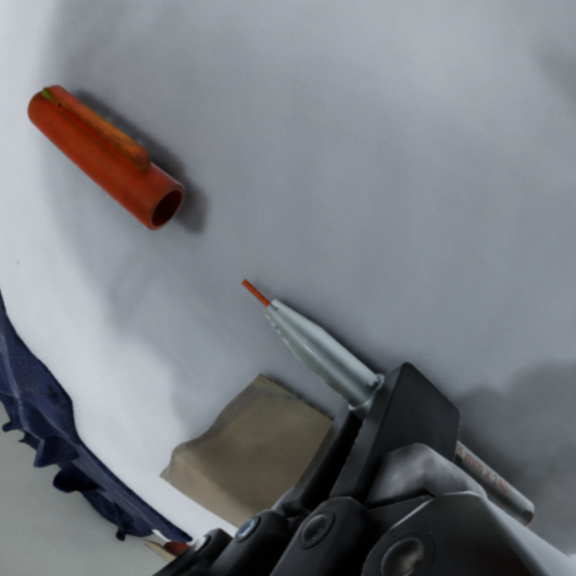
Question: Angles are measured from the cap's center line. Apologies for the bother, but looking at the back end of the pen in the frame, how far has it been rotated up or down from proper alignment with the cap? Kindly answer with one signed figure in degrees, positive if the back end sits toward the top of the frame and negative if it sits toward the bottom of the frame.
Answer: -7.1°

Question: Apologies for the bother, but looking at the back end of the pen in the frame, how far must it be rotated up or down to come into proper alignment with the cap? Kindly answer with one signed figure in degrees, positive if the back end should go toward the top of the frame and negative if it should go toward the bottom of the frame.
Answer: +7.1°

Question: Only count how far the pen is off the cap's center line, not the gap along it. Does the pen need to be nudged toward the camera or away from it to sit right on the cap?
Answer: Toward it

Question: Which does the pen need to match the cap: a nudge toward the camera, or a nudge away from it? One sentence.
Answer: It needs a nudge toward the camera.

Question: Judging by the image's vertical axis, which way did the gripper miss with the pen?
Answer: Down
